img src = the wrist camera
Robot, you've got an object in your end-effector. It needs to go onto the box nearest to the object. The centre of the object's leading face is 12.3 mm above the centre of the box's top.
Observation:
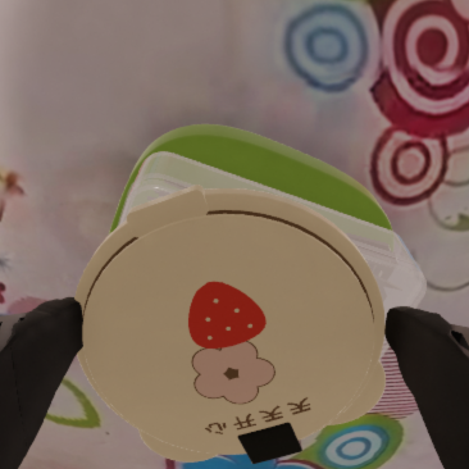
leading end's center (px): [233, 345]
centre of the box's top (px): [258, 315]
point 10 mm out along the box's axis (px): [260, 338]
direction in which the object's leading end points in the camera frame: [-0.01, -0.29, 0.96]
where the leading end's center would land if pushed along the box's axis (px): [232, 316]
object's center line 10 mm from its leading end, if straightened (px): [234, 372]
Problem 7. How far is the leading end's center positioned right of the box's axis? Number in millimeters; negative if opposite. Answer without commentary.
-7.2
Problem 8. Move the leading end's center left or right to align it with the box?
right
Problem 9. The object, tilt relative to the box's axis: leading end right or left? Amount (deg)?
right, 0.3°
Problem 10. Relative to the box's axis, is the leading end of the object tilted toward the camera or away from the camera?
away
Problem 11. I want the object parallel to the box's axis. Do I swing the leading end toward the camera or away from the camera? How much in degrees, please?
toward, 6.8°
